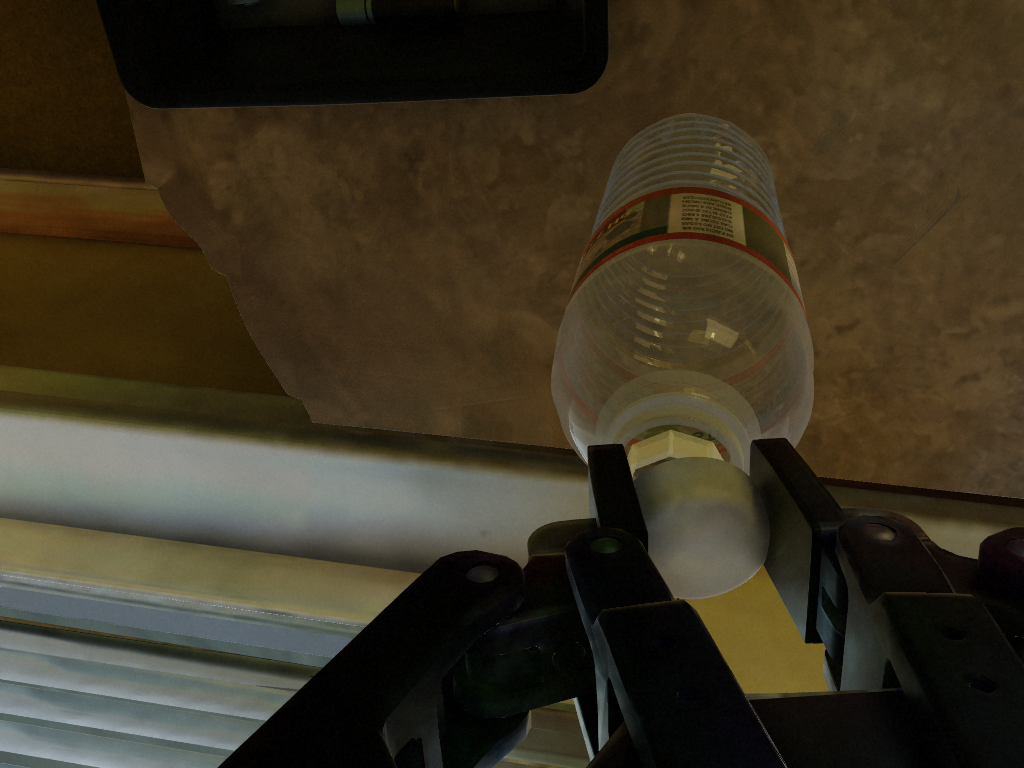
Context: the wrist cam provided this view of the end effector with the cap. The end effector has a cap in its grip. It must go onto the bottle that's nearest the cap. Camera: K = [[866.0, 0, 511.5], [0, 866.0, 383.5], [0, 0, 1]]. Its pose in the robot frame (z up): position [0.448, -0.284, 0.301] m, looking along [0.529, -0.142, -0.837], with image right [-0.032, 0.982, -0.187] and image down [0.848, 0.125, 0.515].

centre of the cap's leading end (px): (688, 512)
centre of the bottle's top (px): (674, 496)
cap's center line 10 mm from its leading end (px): (697, 548)
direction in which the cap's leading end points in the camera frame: [0.00, -0.54, 0.84]
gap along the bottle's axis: 5.5 mm
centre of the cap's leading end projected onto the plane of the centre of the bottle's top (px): (688, 495)
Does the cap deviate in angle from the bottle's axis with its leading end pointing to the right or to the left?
left
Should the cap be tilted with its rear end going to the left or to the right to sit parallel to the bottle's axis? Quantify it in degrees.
10° left
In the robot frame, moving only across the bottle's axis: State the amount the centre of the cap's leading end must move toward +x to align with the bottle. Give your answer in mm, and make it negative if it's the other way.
0.9
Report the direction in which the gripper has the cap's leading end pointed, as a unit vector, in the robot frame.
[-0.01, -0.18, -0.98]
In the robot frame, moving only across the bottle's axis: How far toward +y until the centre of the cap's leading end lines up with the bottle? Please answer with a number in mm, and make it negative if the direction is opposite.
-2.8
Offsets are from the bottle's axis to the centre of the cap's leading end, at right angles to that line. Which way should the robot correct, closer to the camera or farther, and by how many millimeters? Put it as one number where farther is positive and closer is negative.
+0.6 mm
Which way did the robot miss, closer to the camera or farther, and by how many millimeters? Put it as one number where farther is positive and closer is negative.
-0.6 mm
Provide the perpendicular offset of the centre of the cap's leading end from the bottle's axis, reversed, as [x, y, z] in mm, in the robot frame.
[0.9, -2.8, 0.0]
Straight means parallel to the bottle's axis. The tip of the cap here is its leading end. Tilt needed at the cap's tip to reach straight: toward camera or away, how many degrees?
Away, 2°
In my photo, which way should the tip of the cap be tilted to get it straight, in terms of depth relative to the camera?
Away from the camera
